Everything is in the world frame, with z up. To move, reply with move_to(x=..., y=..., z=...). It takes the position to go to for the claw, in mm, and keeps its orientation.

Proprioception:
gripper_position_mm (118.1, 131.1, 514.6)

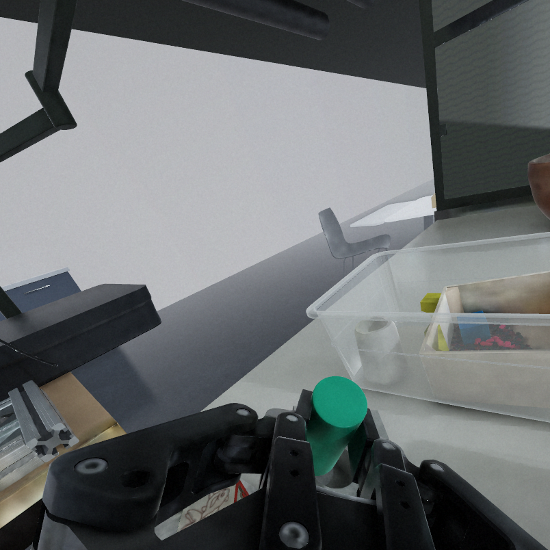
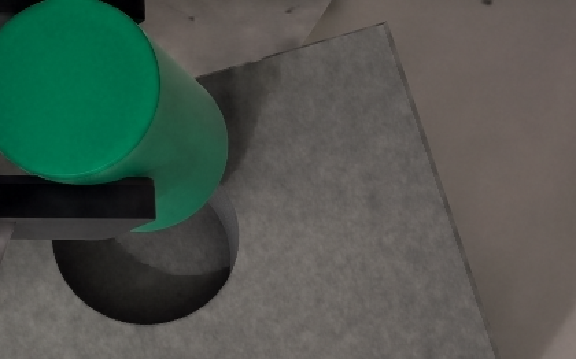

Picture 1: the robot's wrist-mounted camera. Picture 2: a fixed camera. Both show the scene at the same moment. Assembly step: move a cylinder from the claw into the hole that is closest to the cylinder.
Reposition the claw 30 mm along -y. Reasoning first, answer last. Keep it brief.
Now at (118.1, 131.1, 514.6)
Move by (0.0, -30.0, 0.0)
x: 118.1 + 0.0 = 118.1
y: 131.1 - 30.0 = 101.1
z: 514.6 + 0.0 = 514.6
Answer: move_to(x=118.1, y=101.1, z=514.6)
